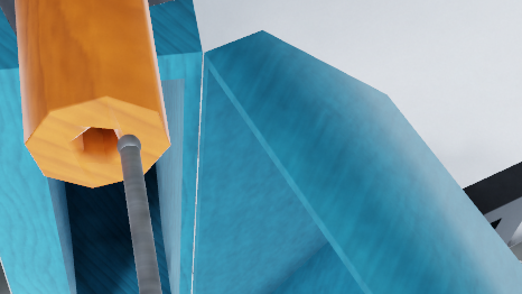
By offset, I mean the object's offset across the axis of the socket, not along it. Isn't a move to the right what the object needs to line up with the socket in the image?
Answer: No
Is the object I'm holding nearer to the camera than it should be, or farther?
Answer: It's nearer than it should be.
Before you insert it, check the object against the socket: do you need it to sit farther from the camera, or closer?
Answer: Farther
